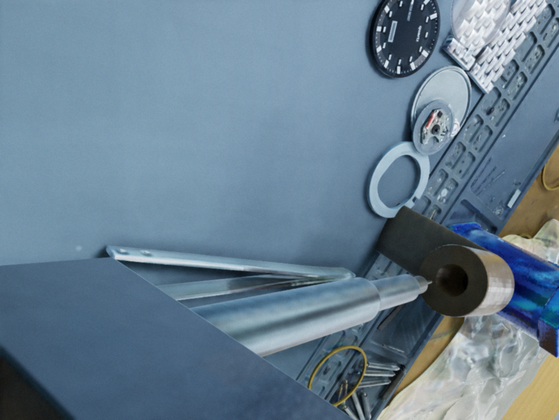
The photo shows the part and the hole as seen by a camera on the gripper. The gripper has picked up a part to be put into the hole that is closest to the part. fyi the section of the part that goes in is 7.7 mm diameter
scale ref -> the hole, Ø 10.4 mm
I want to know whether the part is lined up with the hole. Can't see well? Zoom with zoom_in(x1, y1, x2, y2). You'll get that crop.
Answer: zoom_in(370, 220, 490, 340)
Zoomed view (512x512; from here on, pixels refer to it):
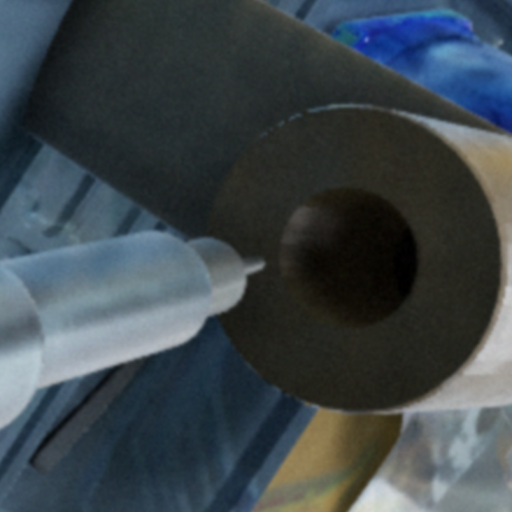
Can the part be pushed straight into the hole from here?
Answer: No. Tilt the part's rear end 6.9° up in the image, pivoting on its leading end. Shift the part 3.9 mm closer to the camera. Then guide it straight in.
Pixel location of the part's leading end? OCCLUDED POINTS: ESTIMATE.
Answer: (258, 263)
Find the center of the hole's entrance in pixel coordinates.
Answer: (347, 257)
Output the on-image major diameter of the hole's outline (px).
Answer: 142 px
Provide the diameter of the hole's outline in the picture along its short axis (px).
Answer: 136 px
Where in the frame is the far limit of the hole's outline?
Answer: (279, 252)
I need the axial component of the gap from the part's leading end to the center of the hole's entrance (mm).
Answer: 7.2 mm
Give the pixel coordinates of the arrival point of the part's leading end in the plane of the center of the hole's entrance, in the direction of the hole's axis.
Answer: (296, 265)
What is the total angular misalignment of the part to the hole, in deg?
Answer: 7.1°
